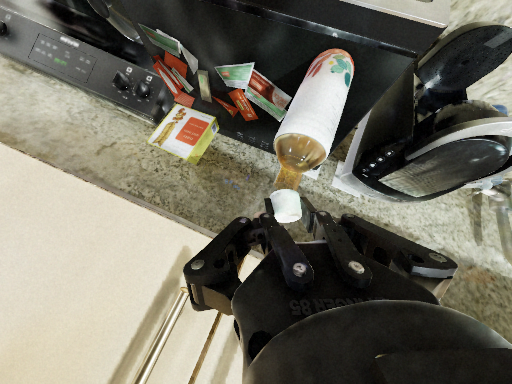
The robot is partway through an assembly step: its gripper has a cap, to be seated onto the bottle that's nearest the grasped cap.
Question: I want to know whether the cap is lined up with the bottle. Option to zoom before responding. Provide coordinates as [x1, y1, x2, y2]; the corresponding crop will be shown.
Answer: [230, 140, 330, 240]
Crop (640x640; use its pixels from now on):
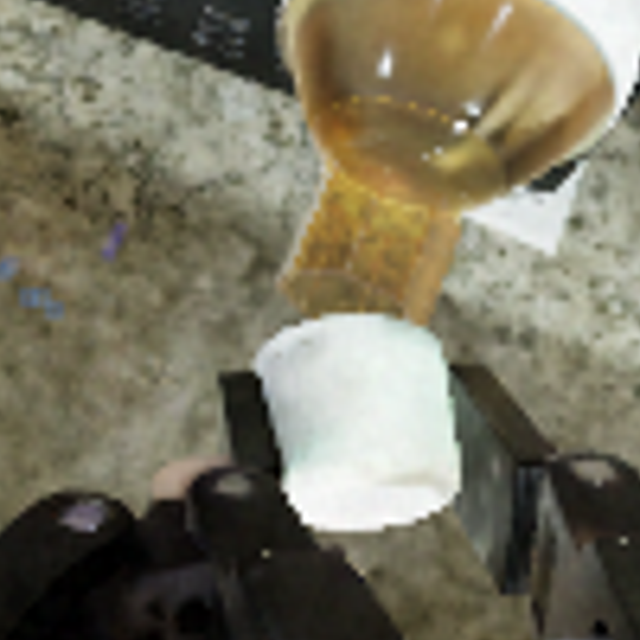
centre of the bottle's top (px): [347, 308]
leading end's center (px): [346, 362]
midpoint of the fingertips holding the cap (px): [344, 418]
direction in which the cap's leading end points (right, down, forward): [0.02, -0.85, 0.52]
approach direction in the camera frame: [0.39, -0.87, 0.30]
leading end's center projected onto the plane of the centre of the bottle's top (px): [362, 318]
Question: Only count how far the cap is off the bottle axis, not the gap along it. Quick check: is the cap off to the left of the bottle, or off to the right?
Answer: It's off to the right.
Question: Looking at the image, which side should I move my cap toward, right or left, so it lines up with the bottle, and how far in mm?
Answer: Left, 3.1 mm
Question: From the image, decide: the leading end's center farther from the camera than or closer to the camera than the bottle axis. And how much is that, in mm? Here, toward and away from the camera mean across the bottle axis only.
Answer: Unclear from this view: probably between 5.0 mm closer and 7.0 mm farther. I'd look again from closer, or from another side.
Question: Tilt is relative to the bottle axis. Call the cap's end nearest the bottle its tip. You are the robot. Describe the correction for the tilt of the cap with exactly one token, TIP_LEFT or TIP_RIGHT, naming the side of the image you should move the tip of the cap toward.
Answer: TIP_RIGHT
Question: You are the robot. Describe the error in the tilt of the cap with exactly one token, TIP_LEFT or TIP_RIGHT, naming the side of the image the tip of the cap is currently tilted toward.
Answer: TIP_LEFT
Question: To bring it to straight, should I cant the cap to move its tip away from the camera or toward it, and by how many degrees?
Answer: Tip toward the camera, 12°
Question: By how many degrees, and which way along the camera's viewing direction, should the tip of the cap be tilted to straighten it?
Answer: 12° toward the camera
